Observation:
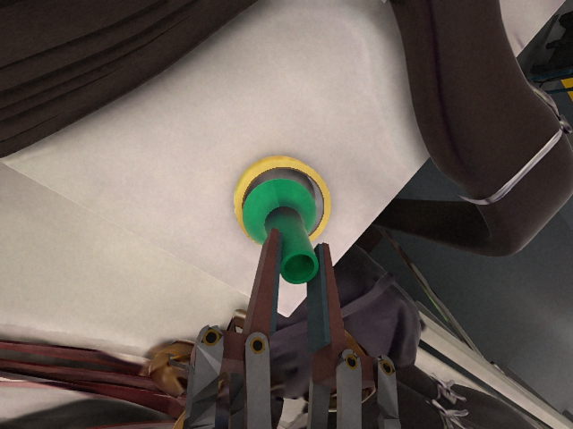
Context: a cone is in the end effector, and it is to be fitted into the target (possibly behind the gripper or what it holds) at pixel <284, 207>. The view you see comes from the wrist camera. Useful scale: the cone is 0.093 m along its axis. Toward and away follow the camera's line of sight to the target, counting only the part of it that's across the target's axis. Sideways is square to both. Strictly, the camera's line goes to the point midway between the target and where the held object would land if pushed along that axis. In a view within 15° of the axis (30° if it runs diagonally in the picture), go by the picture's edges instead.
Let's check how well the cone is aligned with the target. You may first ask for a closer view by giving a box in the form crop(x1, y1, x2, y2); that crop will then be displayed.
crop(220, 130, 390, 300)
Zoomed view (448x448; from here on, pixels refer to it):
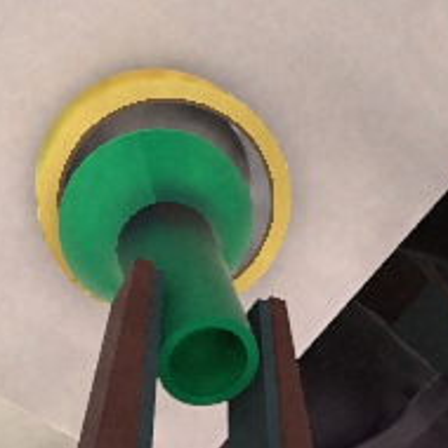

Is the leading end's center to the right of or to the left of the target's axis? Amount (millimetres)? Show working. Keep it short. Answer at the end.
Leading end at [156, 223], target at [169, 205]
Gap along the axis ≈ 9.8 mm
Pushed straight in, it lands at [153, 215]
Its miss has a component of 19.7 px left
Scale that way ≈ 2.69 px/mm
Offset = 19.7 / 2.69 = 7.3 mm
Answer: 7.3 mm left

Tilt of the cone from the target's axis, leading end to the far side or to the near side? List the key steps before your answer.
Leading end at [156, 223]
50 mm back along its center line: [178, 284]
If it were straight, that would be at [181, 277]
The difference has a component of 4.6 px to the far side
At about 3.19 px/mm, that's 4.6 / 3.19 = 1.4 mm
Its back end leans asin(1.4 / 50) = 2° that way, so its leading end points to the near side
Answer: near side

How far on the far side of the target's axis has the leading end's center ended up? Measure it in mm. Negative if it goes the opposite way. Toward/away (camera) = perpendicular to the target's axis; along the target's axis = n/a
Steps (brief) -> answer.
Leading end at [156, 223], target at [169, 205]
Gap along the axis ≈ 9.8 mm
Pushed straight in, it lands at [153, 215]
Its miss has a component of 1.9 px to the far side
Scale that way ≈ 2.54 px/mm
Offset = 1.9 / 2.54 = 0.7 mm
Answer: 0.7
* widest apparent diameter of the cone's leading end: 194 px
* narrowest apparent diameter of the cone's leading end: 178 px
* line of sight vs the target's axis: 19 degrees
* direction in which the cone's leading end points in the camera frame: [-0.15, -0.34, 0.93]
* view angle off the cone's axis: 22 degrees
